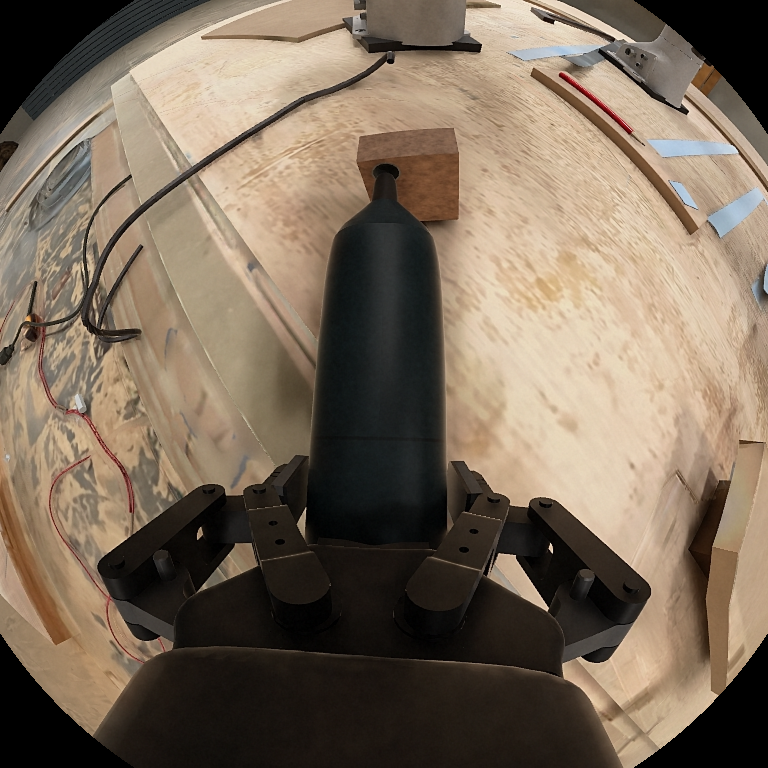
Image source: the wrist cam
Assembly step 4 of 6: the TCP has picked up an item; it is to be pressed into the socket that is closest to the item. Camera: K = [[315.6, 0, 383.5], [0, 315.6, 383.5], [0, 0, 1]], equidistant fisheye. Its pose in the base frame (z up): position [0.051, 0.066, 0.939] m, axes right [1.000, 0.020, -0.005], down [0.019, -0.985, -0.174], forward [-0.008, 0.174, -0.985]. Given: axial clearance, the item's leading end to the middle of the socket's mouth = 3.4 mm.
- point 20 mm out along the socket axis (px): (385, 196)

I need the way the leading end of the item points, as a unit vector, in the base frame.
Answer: [0.00, 1.00, -0.07]

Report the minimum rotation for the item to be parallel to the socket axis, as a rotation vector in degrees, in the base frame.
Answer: [4, 0, 0]
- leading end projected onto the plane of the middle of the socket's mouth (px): (385, 175)
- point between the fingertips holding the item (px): (378, 478)

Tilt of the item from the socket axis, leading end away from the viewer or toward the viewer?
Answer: away

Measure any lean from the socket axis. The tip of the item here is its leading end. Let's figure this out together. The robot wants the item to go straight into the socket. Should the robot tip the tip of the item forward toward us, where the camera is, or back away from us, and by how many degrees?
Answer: Forward toward us, 3.9 degrees.
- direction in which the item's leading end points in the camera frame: [0.02, -0.97, 0.24]
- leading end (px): (385, 178)

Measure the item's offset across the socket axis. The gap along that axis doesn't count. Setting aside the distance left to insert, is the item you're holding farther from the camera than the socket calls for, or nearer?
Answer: Farther

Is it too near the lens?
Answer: No

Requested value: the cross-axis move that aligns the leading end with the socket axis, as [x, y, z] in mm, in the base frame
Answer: [0.3, 0.0, 1.7]
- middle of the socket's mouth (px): (386, 173)
